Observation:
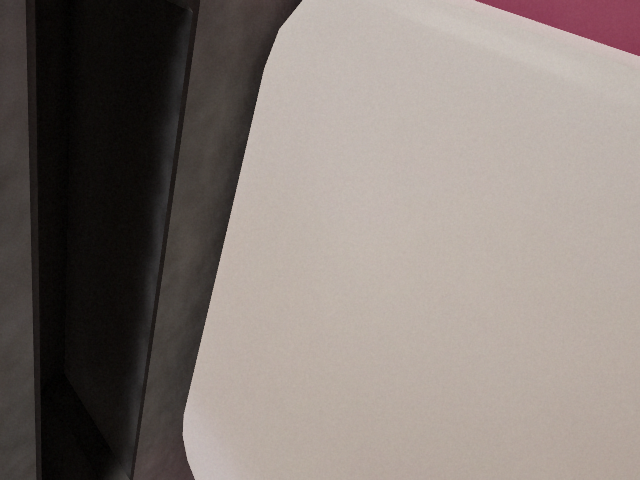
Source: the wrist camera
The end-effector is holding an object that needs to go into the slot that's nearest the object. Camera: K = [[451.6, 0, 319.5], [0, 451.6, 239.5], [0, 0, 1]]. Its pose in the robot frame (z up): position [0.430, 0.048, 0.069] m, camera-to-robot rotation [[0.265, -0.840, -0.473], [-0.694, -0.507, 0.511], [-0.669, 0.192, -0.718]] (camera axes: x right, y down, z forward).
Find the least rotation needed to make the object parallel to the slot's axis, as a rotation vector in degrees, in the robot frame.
[0, 0, 1]
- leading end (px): (239, 266)
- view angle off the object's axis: 54°
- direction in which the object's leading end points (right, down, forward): [-0.69, -0.52, 0.50]
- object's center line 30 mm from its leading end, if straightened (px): (397, 407)
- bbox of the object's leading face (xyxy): [174, 15, 331, 430]

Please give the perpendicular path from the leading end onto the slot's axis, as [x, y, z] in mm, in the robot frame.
[-5.0, 0.0, 19.2]

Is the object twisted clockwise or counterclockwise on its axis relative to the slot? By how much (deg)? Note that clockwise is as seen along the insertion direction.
clockwise, 1°

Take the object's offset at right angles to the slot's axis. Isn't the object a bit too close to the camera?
No

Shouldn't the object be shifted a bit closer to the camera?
Yes
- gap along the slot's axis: 2 mm

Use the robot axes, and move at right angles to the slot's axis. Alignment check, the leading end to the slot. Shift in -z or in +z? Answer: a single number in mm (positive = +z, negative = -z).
19

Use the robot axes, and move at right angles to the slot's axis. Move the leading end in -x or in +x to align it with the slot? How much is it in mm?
-x, 5 mm

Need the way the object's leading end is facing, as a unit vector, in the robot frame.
[0.01, 1.00, 0.01]
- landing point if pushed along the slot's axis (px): (232, 260)

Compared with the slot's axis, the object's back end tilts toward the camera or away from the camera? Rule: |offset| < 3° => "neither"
neither
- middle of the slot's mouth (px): (101, 328)
